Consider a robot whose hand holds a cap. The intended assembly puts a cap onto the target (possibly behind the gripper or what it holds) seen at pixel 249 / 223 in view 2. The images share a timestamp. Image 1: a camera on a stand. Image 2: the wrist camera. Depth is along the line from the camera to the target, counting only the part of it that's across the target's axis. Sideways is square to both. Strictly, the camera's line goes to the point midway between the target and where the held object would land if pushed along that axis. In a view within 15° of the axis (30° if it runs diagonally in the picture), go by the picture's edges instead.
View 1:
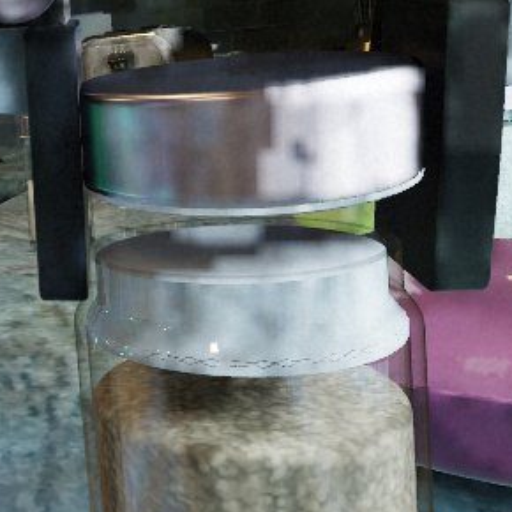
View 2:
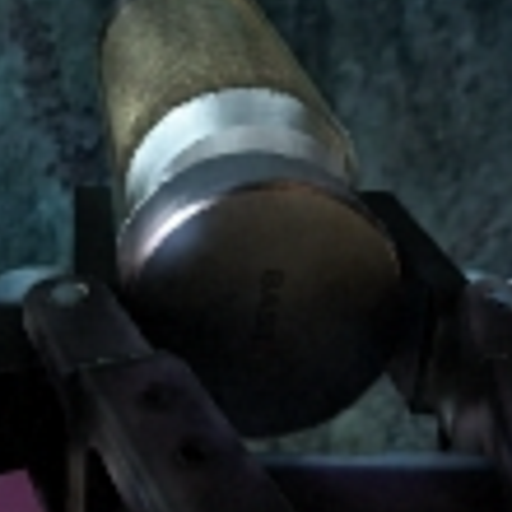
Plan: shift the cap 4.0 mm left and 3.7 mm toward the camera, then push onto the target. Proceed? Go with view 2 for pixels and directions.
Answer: Not yet. That move goes the wrong way. Tilt the cap's back end 3° left and 6° away from the camera, pivoting on its leading end. Move the cap 4.0 mm right and 3.7 mm toward the camera. Then slide it straight on.
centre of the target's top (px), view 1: (232, 241)
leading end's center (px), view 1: (239, 173)
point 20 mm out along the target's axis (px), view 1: (223, 92)
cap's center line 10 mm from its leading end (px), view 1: (236, 102)
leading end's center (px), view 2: (243, 276)
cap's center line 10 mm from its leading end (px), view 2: (257, 307)
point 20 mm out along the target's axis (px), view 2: (276, 293)
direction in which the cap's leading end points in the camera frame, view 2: [-0.07, -0.30, 0.95]
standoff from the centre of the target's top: 8.5 mm
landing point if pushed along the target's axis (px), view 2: (233, 247)
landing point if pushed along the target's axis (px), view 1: (242, 233)

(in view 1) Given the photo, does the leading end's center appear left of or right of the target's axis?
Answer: right

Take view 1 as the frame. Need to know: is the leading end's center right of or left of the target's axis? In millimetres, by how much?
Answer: 1.4 mm right

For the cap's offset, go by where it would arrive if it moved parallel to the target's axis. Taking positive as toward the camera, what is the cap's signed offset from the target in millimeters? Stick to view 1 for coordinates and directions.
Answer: -5.2 mm

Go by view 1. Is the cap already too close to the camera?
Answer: No
